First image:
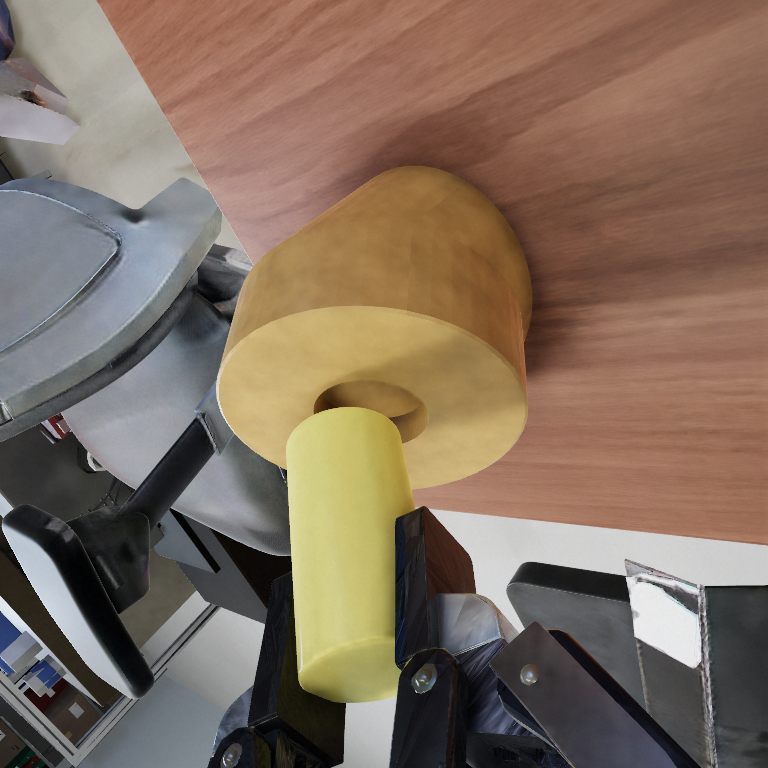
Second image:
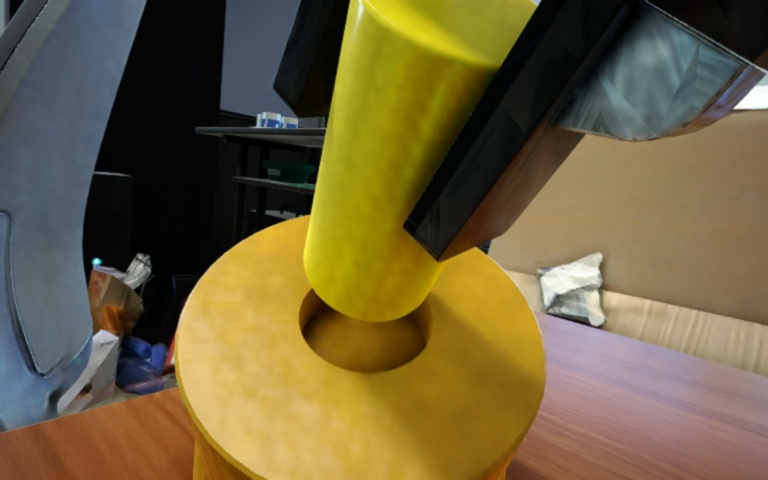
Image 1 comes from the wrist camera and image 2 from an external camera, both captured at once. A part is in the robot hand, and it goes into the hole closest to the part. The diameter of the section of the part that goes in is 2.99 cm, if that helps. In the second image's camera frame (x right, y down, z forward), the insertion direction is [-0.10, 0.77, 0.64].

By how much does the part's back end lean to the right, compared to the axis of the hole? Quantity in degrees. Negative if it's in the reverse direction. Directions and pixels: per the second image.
10
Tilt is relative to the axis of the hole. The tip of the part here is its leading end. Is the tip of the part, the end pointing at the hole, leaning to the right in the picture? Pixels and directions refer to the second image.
No
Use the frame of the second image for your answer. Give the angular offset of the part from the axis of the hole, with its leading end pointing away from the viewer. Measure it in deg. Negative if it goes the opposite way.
10
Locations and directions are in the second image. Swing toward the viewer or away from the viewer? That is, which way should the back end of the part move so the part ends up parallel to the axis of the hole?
Away
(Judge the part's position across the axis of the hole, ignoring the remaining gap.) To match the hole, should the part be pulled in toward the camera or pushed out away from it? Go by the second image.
Pulled in
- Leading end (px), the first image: (343, 445)
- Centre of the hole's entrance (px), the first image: (371, 415)
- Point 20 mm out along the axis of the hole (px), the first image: (365, 480)
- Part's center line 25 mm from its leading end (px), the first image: (354, 526)
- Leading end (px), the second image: (368, 264)
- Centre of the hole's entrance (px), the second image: (366, 315)
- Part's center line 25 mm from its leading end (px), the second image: (398, 188)
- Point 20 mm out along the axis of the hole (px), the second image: (373, 250)
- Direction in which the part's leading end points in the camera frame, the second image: [-0.25, 0.62, 0.75]
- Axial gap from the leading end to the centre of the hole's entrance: 10.1 mm
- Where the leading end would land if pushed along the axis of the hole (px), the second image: (365, 295)
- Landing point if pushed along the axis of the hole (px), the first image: (347, 413)
